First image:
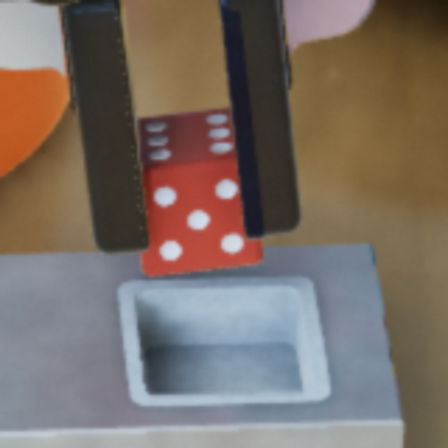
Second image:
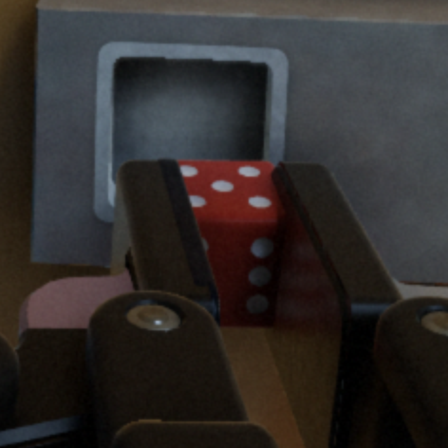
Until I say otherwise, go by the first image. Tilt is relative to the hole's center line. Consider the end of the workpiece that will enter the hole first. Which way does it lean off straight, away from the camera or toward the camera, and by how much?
Toward the camera, 9°
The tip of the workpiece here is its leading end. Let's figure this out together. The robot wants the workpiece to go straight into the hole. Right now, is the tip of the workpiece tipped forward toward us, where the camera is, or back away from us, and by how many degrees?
Forward toward us, 9 degrees.
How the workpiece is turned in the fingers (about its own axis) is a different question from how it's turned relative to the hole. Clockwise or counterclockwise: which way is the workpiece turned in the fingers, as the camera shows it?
counterclockwise
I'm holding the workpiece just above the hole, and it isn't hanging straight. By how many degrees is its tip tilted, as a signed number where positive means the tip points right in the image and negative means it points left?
7°
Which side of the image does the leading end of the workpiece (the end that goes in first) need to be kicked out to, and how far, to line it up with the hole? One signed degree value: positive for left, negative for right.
7°
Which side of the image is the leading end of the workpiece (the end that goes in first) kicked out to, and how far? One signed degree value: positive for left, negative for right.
-7°
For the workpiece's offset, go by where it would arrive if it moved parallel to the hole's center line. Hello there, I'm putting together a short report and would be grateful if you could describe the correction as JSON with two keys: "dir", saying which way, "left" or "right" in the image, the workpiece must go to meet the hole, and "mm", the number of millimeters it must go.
{"dir": "right", "mm": 3.5}
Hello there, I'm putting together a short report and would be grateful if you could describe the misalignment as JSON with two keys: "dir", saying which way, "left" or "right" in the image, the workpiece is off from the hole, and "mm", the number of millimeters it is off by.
{"dir": "left", "mm": 3.5}
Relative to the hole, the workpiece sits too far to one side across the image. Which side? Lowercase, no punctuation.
left
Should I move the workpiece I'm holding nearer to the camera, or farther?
I should move it nearer.
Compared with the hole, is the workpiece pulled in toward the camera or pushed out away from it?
Pushed out
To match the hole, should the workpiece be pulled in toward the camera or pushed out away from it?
Pulled in
